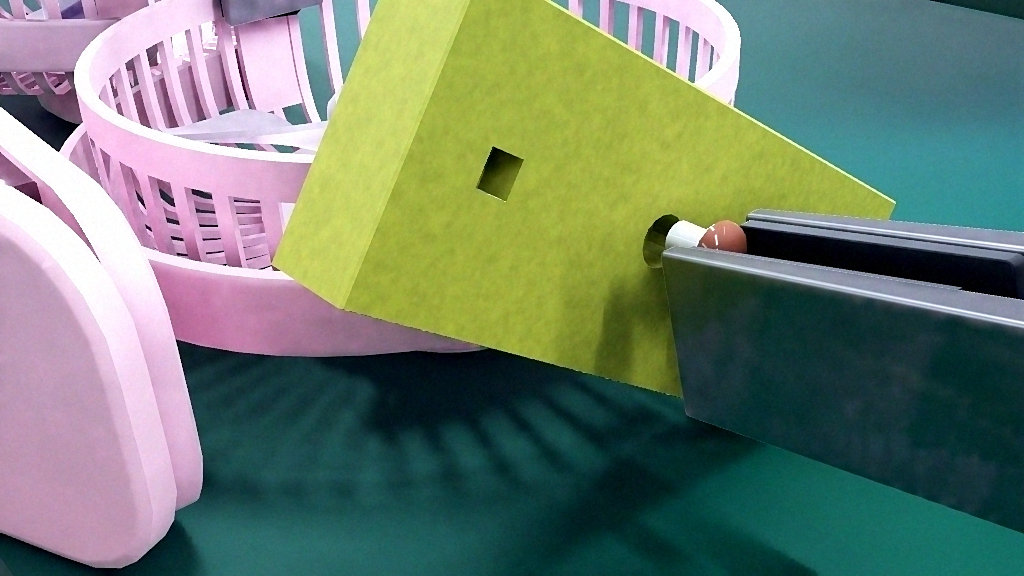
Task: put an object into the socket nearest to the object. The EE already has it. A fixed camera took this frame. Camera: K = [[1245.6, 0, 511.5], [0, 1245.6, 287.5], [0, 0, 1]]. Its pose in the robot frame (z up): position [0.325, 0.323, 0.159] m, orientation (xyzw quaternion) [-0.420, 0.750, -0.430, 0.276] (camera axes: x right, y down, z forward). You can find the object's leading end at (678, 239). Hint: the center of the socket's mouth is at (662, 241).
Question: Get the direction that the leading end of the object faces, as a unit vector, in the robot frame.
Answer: [0.99, 0.17, -0.01]

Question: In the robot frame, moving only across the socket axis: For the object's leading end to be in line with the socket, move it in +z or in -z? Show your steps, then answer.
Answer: Move down in the image ≈ 1.5 mm, along [-0.10, 0.56, -0.82]
Move away from the camera ≈ 0.5 mm, along [0.14, -0.81, -0.57]
z: 1.5 × -0.82 + 0.5 × -0.57 = -1.5 mm
So: -z

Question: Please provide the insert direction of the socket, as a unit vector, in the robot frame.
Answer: [0.99, 0.17, 0.00]

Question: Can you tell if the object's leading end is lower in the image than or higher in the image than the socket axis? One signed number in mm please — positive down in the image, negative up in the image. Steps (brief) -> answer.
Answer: Leading end at (678, 239), socket at (662, 241)
Gap along the axis ≈ 3.4 mm
Pushed straight in, it lands at (664, 233)
Its miss has a component of 8.4 px up in the image
Scale that way ≈ 5.68 px/mm
Offset = 8.4 / 5.68 = 1.5 mm
So: -1.5

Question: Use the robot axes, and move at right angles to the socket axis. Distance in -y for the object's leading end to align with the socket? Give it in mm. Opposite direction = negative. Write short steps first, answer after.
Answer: Move down in the image ≈ 1.5 mm, along [-0.10, 0.56, -0.82]
Move away from the camera ≈ 0.5 mm, along [0.14, -0.81, -0.57]
y: 1.5 × 0.56 + 0.5 × -0.81 = 0.4 mm
So: -0.4

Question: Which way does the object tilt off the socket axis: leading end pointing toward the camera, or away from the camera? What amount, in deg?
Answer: 0 degrees
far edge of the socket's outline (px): (679, 248)
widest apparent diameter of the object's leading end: 39 px
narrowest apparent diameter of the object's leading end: 24 px
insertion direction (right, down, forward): [-0.63, -0.34, 0.70]
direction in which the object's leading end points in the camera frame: [-0.63, -0.33, 0.70]
